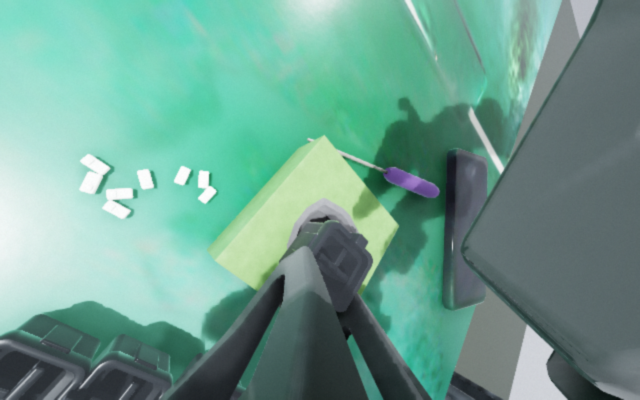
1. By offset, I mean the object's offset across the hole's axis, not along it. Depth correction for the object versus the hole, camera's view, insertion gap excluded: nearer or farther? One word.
farther
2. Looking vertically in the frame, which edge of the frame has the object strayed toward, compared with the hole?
The bottom edge
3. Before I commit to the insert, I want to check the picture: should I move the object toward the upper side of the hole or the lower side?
Move it toward the upper side in the picture.
